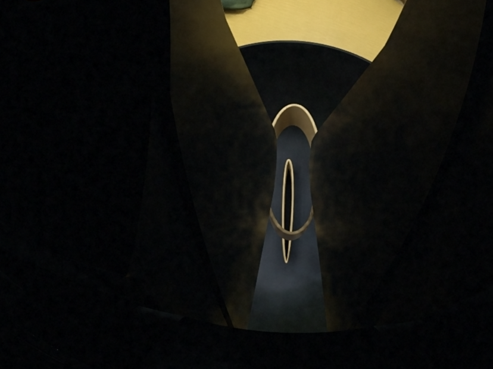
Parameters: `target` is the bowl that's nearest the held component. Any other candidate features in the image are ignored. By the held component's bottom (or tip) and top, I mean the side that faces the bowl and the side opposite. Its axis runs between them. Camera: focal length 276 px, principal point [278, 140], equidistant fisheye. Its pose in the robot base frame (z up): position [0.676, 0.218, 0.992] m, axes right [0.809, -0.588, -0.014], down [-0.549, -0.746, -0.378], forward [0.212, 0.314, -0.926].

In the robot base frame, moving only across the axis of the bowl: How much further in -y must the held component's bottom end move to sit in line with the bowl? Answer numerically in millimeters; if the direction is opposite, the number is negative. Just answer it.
5
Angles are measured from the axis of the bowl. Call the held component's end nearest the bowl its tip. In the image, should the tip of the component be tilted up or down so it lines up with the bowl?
up
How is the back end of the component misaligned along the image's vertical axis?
Tilted up
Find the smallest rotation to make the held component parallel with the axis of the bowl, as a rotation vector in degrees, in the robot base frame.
[4, -4, 0]
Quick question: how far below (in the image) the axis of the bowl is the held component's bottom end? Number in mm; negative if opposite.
-7
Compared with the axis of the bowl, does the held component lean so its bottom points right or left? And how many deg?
Left, 1°
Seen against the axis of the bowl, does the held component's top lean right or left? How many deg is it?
Right, 1°
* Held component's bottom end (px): [291, 177]
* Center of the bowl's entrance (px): [289, 195]
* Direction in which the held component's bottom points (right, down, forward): [0.00, 0.47, 0.88]
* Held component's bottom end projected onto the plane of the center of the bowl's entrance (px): [291, 179]
